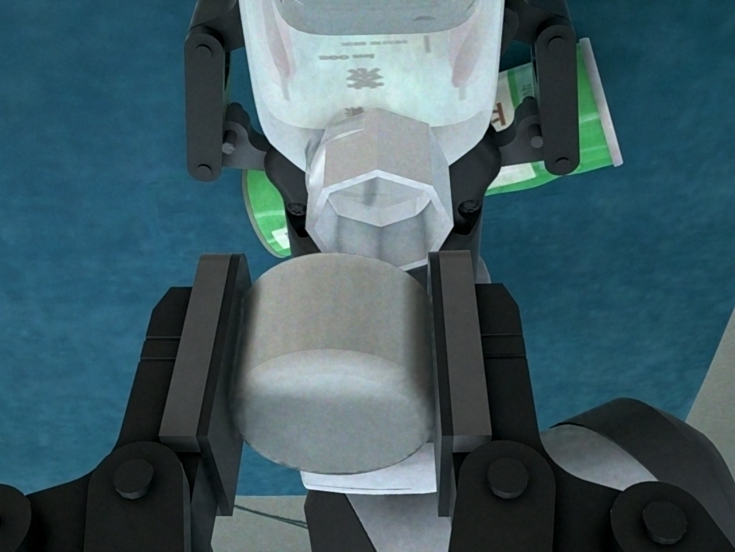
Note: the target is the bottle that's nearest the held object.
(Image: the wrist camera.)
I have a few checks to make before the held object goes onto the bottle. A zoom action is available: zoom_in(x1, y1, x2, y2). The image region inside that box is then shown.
zoom_in(180, 130, 540, 490)
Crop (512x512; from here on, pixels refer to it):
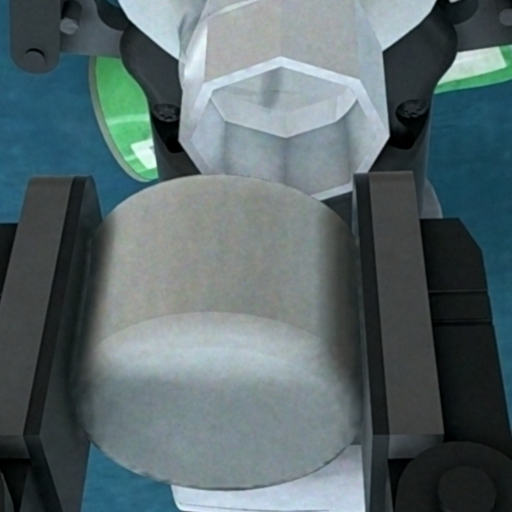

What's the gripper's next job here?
Move the held object 6.6 mm to the right and 4.1 mm toward the viewer. Then guide it straight on.

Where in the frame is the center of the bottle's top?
(283, 139)

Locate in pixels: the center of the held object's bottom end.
(226, 269)

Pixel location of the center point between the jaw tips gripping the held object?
(224, 265)

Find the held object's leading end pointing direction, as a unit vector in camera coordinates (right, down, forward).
[0.02, -0.73, 0.69]

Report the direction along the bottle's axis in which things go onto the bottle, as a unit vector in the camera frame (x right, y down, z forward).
[0.01, -0.73, 0.68]

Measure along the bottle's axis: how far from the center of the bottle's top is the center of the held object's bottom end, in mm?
18.2 mm

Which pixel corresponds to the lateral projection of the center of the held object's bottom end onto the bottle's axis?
(283, 247)

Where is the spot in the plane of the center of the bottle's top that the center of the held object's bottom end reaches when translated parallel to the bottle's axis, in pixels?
(231, 160)
